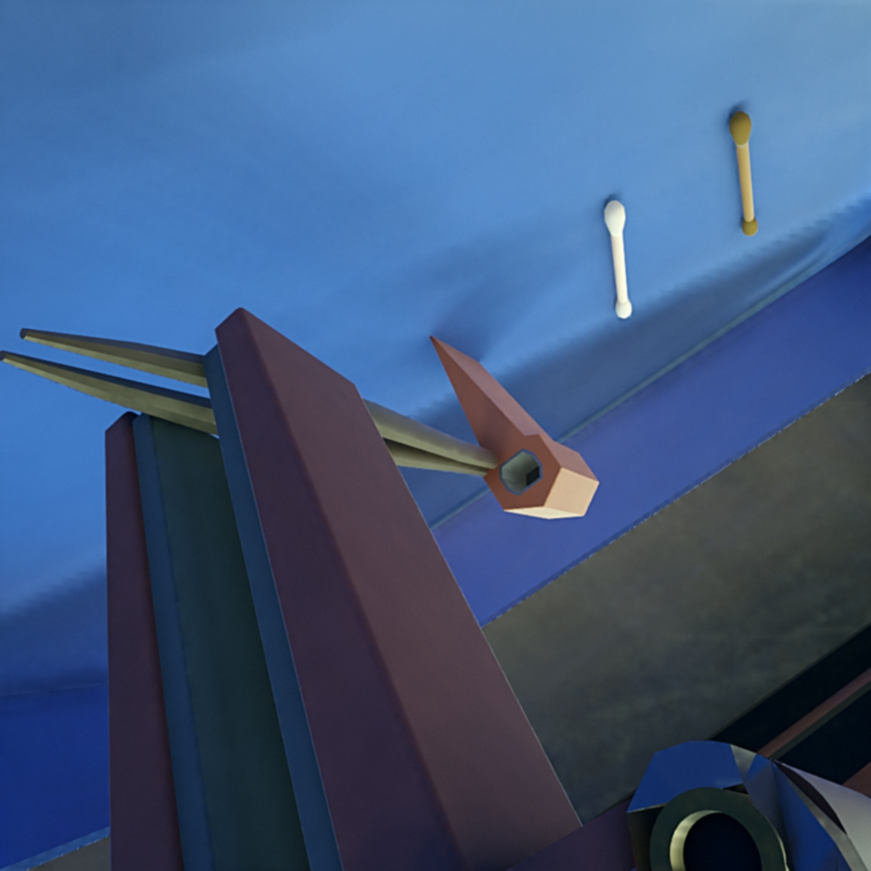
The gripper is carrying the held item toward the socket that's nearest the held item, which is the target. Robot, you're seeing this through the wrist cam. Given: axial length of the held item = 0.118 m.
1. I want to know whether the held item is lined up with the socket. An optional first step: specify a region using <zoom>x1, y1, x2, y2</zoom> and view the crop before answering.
<zoom>380, 360, 570, 550</zoom>
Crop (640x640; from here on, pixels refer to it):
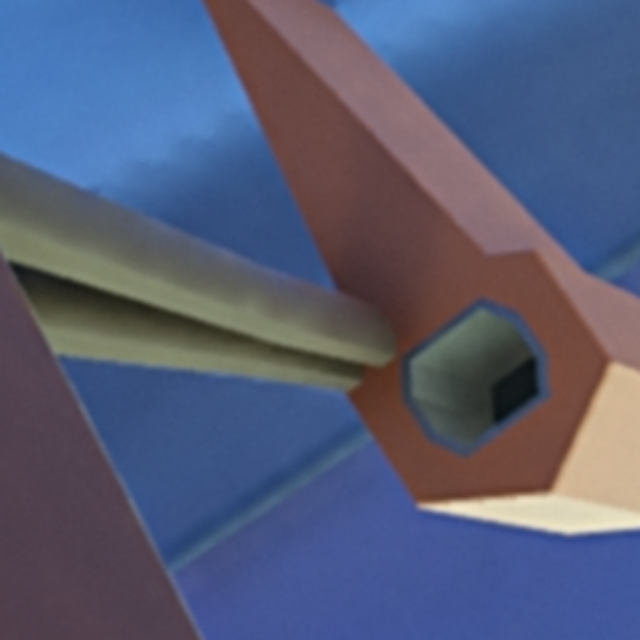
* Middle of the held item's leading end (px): (353, 345)
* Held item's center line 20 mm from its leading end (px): (233, 315)
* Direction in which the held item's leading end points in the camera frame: [0.42, 0.12, 0.90]
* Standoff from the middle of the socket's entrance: 1.6 mm
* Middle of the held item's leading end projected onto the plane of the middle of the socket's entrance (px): (362, 348)
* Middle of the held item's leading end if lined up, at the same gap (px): (466, 374)

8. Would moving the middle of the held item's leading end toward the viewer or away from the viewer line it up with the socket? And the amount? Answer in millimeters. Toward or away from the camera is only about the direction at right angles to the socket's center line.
8.2 mm toward

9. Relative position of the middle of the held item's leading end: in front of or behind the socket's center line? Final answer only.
Behind

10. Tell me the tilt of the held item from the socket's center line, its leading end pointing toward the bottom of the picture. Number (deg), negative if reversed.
-1

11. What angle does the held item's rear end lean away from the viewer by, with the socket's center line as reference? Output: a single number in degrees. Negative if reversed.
-1

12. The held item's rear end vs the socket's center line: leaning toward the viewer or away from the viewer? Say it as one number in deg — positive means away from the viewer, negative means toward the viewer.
-1
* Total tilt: 2°
